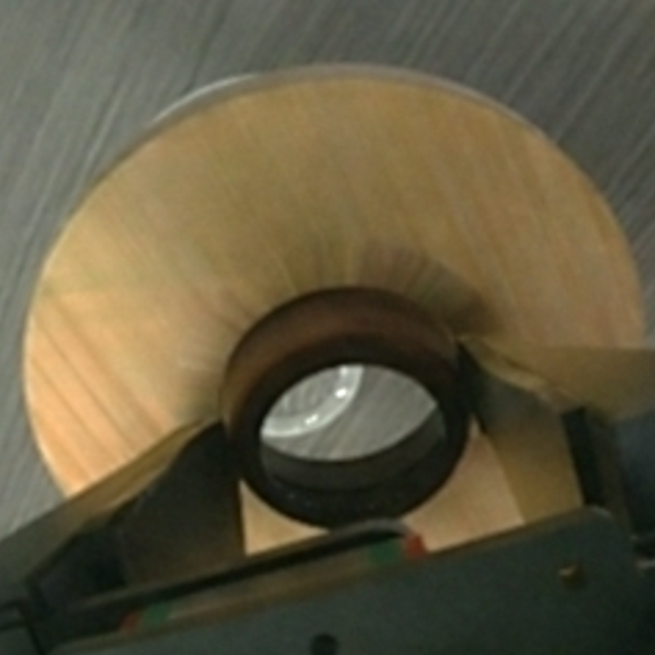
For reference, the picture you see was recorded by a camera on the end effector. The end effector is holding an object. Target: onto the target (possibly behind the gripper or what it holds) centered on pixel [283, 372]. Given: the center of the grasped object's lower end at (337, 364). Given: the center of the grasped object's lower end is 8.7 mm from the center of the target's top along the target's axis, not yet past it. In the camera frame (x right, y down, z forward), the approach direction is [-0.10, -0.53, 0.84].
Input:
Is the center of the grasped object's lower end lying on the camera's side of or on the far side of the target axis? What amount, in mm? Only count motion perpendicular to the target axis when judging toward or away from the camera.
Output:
5.0 mm to the camera's side

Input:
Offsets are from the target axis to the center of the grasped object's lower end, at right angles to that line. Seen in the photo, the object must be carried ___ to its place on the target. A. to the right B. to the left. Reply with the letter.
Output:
B

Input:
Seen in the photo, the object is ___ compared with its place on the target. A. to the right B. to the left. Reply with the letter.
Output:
A

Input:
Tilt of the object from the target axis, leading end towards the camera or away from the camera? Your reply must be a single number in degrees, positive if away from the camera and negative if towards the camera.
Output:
-2

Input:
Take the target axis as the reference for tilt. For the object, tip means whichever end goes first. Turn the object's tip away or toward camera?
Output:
away
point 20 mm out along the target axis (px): (288, 424)
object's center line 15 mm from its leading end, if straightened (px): (345, 404)
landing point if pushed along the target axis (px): (333, 343)
